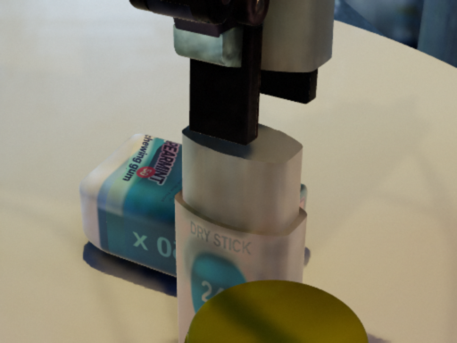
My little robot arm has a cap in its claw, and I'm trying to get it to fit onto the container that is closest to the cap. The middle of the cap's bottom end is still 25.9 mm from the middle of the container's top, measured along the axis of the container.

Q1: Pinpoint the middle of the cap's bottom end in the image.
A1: [259, 51]

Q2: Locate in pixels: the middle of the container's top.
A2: [241, 137]

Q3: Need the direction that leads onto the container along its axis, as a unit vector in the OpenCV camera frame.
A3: [-0.01, 0.87, 0.50]

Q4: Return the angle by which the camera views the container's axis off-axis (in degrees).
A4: 62.3°

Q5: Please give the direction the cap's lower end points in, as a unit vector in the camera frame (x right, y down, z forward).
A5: [0.00, 0.87, 0.49]

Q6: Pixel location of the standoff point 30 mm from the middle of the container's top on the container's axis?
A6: [243, 51]

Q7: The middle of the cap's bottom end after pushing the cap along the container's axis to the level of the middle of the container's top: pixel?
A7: [256, 123]

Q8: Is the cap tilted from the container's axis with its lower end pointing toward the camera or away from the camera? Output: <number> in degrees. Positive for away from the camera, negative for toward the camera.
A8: -0.9

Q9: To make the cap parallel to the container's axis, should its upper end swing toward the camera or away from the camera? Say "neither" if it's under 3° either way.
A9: neither

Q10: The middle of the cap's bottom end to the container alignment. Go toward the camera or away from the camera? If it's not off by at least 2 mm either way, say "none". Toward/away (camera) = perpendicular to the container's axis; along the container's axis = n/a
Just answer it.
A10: toward

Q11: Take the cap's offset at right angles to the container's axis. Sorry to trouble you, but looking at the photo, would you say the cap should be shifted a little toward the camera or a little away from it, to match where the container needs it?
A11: toward

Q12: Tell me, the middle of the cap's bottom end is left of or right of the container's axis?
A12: right

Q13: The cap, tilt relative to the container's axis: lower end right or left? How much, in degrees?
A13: right, 1.0°
